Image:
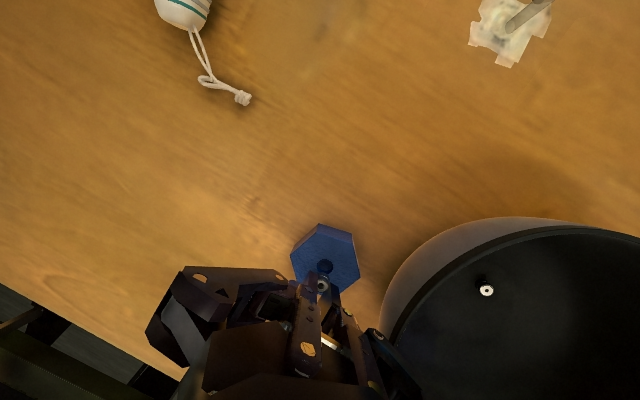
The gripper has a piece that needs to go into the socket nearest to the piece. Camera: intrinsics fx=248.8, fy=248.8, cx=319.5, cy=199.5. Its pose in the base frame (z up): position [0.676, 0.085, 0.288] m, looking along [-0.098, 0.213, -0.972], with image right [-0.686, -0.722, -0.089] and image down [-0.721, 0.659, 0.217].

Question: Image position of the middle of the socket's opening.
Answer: x=324, y=266
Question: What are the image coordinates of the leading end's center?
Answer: x=322, y=278
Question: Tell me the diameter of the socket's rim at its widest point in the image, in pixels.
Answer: 17 px
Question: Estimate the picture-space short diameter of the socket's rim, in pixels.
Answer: 15 px
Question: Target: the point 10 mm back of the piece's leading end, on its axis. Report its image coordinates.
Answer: x=320, y=286
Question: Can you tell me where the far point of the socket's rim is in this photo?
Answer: x=323, y=274
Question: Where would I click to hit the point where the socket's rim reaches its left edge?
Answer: x=316, y=265
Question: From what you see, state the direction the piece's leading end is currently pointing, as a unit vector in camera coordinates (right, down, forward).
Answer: [0.10, -0.22, 0.97]
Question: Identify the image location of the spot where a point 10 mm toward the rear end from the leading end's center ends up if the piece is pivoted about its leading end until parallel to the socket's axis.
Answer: x=321, y=286
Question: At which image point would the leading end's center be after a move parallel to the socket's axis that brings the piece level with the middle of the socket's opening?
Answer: x=323, y=270
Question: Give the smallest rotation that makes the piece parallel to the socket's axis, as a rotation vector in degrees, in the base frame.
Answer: [1, 0, 0]
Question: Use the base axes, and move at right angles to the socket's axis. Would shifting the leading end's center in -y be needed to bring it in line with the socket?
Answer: yes
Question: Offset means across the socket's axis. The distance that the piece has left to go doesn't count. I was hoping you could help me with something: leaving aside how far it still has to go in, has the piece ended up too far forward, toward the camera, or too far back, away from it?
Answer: back
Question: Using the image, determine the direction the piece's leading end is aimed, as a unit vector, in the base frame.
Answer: [-0.01, -0.01, -1.00]
